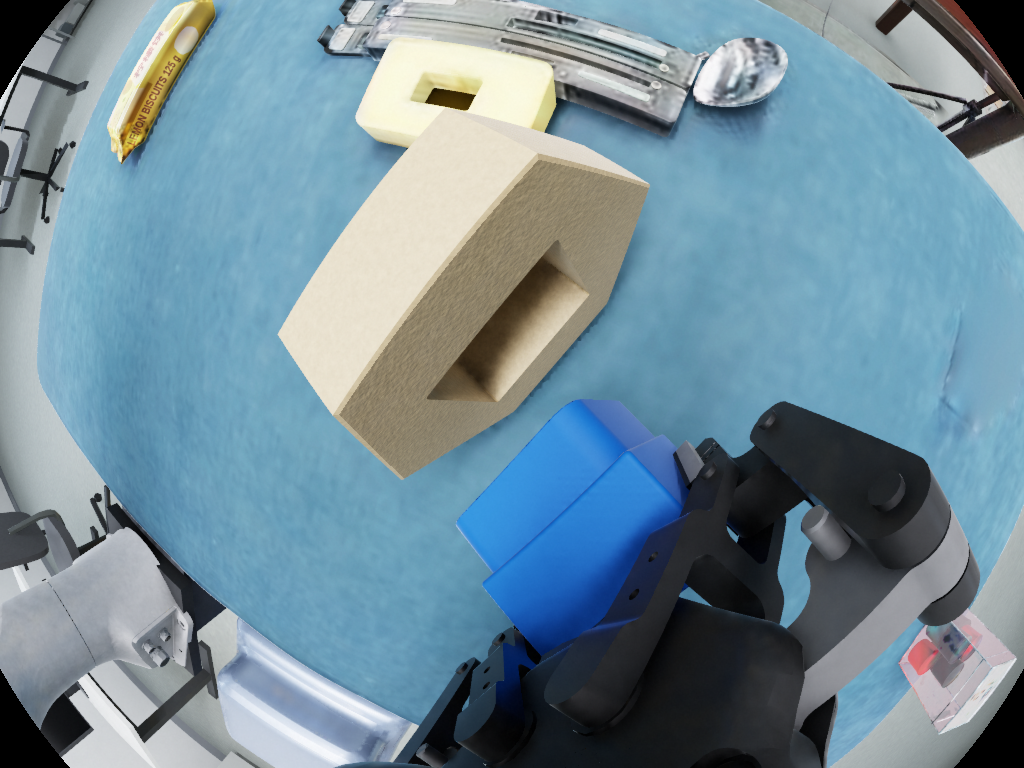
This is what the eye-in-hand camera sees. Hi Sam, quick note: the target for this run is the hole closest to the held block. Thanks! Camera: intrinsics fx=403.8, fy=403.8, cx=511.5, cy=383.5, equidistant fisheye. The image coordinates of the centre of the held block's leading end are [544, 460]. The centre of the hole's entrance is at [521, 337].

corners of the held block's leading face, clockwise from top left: [568, 397], [623, 400], [530, 496], [446, 530]
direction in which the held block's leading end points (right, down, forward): [-0.62, -0.68, 0.39]
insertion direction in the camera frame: [-0.70, -0.66, 0.28]
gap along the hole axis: 39 mm
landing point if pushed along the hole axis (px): [470, 386]
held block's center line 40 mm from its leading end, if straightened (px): [626, 538]
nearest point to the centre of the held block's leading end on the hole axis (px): [597, 405]
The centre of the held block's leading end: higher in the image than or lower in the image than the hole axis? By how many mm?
lower, 27 mm
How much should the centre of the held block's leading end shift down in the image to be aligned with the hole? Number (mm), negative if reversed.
-27
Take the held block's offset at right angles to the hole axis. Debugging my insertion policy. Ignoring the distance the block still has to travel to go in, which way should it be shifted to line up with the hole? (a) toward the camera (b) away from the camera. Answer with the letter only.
b
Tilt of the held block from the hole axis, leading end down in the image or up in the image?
up
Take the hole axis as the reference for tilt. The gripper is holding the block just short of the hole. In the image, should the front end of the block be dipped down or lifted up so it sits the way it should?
down
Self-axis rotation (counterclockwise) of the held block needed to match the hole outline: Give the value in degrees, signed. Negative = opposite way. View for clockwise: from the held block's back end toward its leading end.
-7
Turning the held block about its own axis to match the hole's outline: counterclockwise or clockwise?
clockwise
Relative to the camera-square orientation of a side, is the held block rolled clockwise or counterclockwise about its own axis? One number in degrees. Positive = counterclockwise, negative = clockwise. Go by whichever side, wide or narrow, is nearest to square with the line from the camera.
23
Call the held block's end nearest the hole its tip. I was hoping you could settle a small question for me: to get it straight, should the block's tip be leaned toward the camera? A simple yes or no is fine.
Yes
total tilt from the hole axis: 8°
